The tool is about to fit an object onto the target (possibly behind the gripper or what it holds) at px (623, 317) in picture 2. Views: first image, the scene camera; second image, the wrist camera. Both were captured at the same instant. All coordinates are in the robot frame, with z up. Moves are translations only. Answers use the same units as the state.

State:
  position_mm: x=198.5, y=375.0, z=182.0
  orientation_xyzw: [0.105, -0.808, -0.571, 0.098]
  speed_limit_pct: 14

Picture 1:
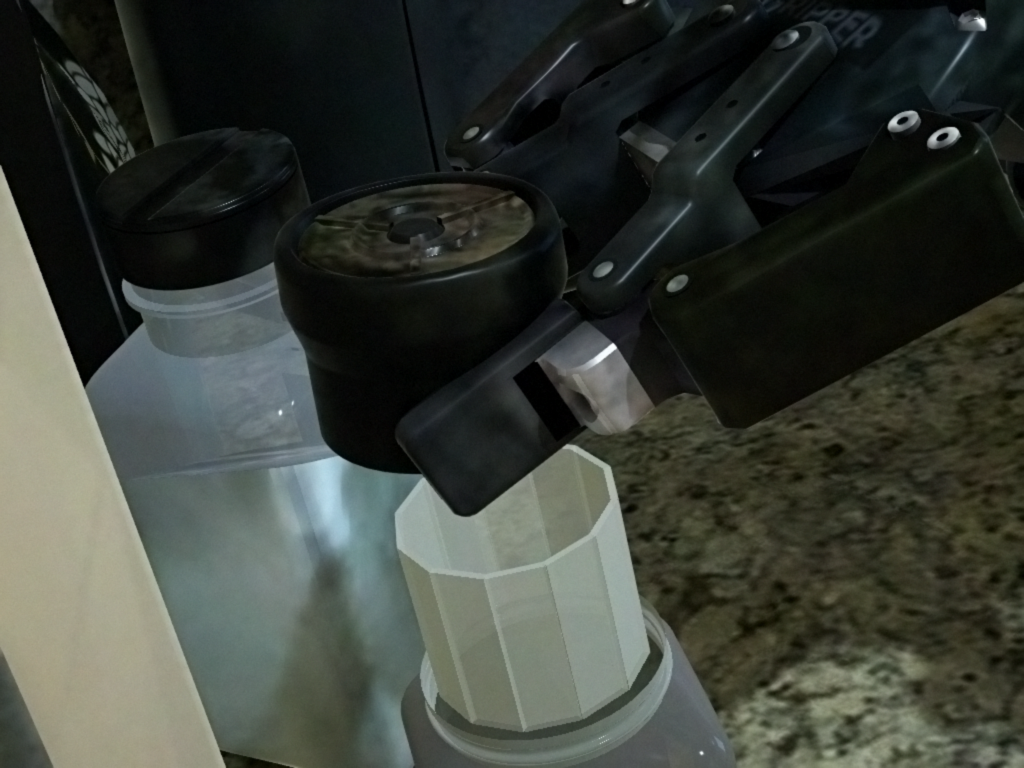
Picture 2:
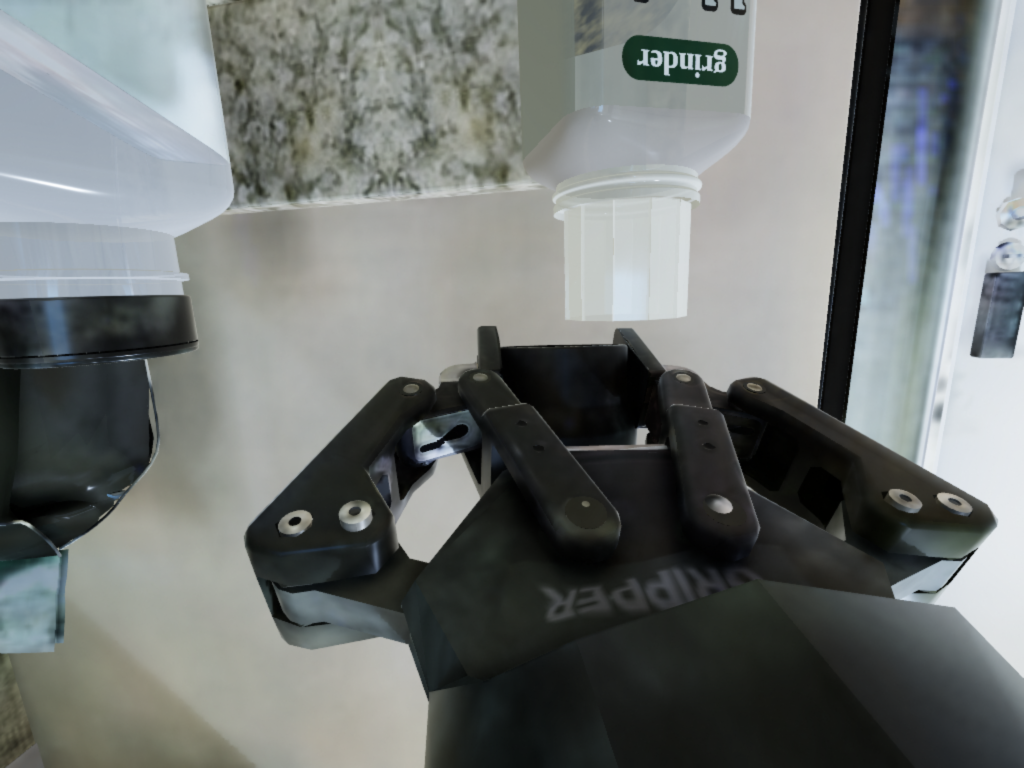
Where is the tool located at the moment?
x=198.5, y=375.0, z=182.0
